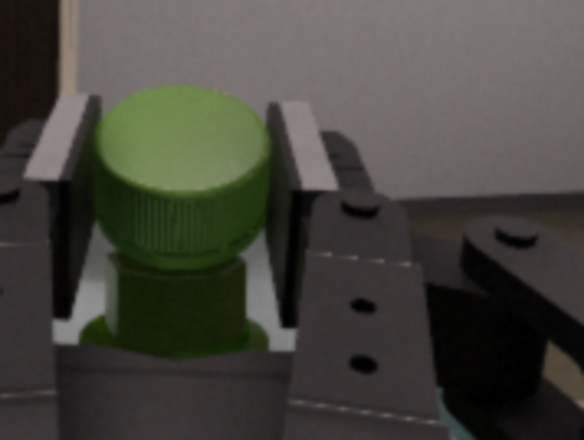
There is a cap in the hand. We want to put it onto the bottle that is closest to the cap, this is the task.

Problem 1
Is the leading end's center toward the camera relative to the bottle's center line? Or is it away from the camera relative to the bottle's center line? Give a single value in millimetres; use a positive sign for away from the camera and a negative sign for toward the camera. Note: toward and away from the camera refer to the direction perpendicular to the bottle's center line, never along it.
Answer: -0.2
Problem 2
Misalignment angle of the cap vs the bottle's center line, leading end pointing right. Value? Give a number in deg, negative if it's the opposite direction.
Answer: 0
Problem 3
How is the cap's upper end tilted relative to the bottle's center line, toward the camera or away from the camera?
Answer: toward
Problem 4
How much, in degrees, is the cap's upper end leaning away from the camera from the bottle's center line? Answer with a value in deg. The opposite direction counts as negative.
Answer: -31
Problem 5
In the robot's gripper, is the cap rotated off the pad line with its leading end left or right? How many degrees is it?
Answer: 0°
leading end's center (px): (180, 204)
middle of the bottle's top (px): (176, 258)
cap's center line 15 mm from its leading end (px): (182, 138)
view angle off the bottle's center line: 73°
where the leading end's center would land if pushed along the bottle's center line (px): (179, 258)
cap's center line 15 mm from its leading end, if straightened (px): (182, 119)
